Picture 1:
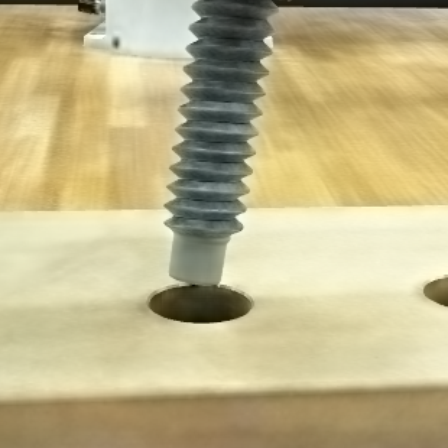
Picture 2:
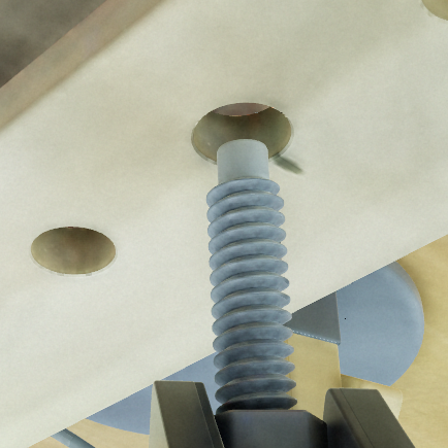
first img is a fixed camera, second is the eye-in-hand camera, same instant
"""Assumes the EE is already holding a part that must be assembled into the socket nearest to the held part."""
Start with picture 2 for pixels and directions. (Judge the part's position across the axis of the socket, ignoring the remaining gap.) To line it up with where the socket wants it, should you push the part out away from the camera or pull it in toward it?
Push out
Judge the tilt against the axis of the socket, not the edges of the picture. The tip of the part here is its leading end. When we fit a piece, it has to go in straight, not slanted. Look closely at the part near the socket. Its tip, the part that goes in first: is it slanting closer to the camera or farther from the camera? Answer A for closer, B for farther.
A
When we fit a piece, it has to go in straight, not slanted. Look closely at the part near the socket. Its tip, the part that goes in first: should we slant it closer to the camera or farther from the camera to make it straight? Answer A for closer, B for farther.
B
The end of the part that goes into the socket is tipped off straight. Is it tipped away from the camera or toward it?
toward
